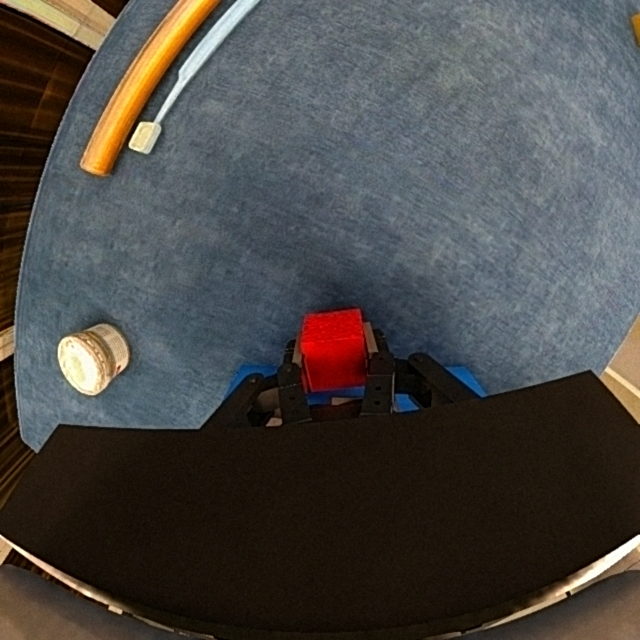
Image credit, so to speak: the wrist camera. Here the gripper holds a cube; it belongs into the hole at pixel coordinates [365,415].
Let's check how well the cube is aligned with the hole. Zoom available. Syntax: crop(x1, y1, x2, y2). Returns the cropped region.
crop(260, 300, 470, 510)
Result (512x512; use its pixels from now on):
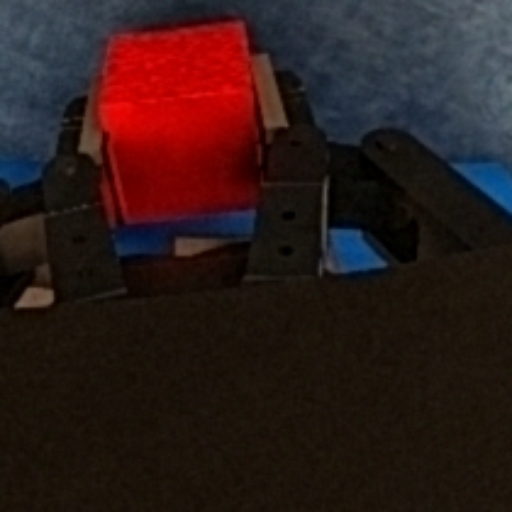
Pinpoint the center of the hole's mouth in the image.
[257, 282]
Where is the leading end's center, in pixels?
[193, 175]
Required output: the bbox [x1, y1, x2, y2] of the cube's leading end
[124, 131, 264, 224]
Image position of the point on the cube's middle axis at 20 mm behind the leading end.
[183, 112]
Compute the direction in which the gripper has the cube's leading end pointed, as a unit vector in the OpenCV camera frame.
[0.16, 0.88, 0.45]
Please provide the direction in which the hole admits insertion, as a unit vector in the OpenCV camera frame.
[-0.01, 0.94, 0.34]
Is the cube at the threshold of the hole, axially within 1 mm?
No
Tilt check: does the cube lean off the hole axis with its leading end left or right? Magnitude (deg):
8 degrees right
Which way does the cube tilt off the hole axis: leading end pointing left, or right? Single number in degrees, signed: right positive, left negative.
8
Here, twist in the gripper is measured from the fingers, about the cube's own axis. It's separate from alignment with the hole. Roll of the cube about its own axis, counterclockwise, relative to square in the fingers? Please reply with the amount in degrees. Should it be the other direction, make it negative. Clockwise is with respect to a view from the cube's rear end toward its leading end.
-2
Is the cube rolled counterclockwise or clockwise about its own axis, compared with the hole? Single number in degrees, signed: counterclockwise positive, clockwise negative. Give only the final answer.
-1
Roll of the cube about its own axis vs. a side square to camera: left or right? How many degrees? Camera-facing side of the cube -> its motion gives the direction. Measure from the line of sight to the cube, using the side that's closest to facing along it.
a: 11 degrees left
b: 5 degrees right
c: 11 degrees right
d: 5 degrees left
d
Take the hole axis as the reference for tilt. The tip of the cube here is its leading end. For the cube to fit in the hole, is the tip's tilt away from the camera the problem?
Yes
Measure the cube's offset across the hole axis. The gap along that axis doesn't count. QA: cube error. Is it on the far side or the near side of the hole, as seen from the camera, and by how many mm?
Far side, 23.2 mm
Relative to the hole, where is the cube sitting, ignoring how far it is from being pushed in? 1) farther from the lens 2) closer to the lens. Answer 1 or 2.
1
